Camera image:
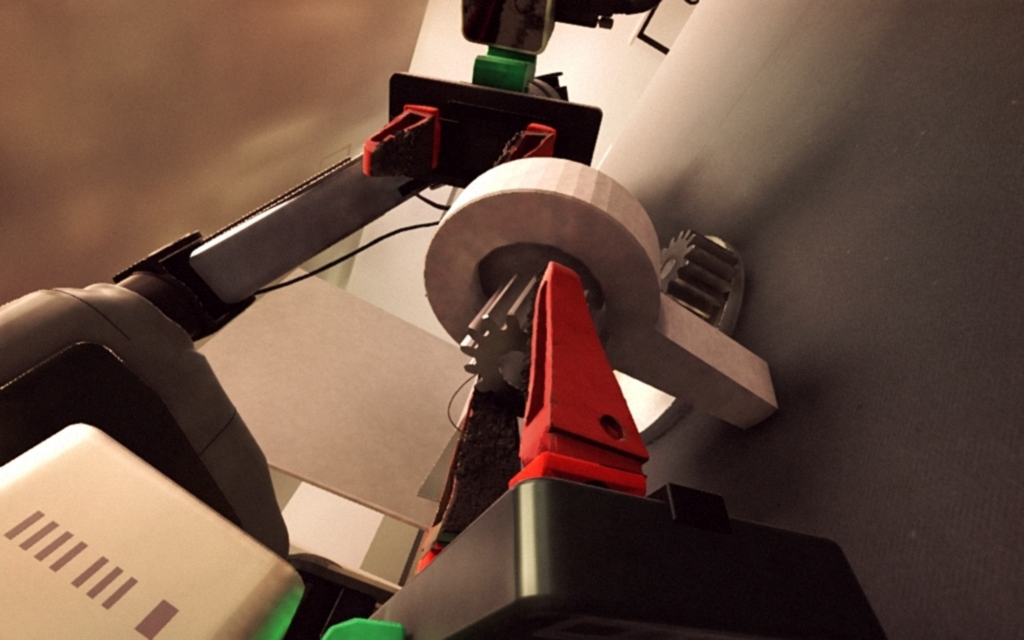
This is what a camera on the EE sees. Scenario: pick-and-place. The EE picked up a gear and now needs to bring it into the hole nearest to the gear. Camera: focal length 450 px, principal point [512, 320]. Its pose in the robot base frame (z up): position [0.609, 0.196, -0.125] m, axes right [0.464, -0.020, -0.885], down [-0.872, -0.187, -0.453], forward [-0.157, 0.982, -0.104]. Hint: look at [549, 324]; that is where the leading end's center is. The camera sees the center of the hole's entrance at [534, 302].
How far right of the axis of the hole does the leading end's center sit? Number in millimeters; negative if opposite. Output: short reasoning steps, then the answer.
Leading end at [549, 324], hole at [534, 302]
Gap along the axis ≈ 3.8 mm
Pushed straight in, it lands at [551, 317]
Its miss has a component of 20.1 px right
Scale that way ≈ 2.89 px/mm
Offset = 20.1 / 2.89 = 7.0 mm
Answer: 7.0

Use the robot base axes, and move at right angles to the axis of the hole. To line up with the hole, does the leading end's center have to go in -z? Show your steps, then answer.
Move right ≈ -6.9 mm, along [0.20, -0.13, -0.97]
Move away from the camera ≈ -4.4 mm, along [-0.81, 0.54, -0.24]
z: -6.9 × -0.97 + -4.4 × -0.24 = 7.7 mm
Answer: No

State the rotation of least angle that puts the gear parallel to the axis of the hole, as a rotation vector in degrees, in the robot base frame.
[8, -5, 0]

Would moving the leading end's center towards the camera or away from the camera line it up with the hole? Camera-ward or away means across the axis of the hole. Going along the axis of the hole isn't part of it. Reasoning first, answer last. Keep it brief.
Leading end at [549, 324], hole at [534, 302]
Gap along the axis ≈ 3.8 mm
Pushed straight in, it lands at [551, 317]
Its miss has a component of 9.7 px away from the camera
Scale that way ≈ 2.19 px/mm
Offset = 9.7 / 2.19 = 4.4 mm
Answer: Towards

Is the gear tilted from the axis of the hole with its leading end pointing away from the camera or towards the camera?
Away

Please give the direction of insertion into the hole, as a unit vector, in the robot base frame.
[0.56, 0.83, 0.00]
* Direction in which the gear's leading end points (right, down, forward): [0.38, -0.56, 0.74]
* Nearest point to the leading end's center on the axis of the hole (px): [532, 309]
